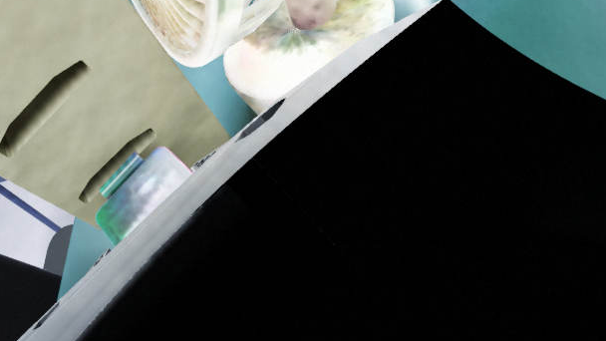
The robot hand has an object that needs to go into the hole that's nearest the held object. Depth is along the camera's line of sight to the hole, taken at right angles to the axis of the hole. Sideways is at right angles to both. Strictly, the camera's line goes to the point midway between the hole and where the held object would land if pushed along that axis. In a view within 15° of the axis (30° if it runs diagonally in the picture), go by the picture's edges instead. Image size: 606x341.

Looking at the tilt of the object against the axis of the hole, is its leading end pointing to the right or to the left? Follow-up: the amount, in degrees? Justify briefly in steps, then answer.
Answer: Leading end at [118, 171]
20 mm back along its center line: [141, 196]
If it were straight, that would be at [134, 195]
The difference has a component of 5.4 px to the right
At about 2.14 px/mm, that's 5.4 / 2.14 = 2.5 mm
Its tail end leans asin(2.5 / 20) = 7° that way, so its leading end points to the left
Final answer: 7 degrees left

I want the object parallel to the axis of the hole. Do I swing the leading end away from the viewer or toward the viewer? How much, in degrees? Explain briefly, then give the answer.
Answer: If it were straight, the object would be seen about 41° from end-on
It's seen about 52° from end-on
Its tail end leans 52 - 41 = 11° away from the viewer, so its leading end points toward the viewer
Final answer: 11 degrees away

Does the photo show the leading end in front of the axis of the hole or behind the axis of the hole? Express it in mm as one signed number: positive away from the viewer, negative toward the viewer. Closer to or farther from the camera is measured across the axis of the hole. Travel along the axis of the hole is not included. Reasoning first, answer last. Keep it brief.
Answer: Leading end at [118, 171], hole at [115, 165]
Gap along the axis ≈ 5.0 mm
Pushed straight in, it lands at [115, 165]
Its miss has a component of 0.4 px toward the viewer
Scale that way ≈ 1.53 px/mm
Offset = 0.4 / 1.53 = 0.3 mm
Final answer: -0.3
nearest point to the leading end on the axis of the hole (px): [118, 171]
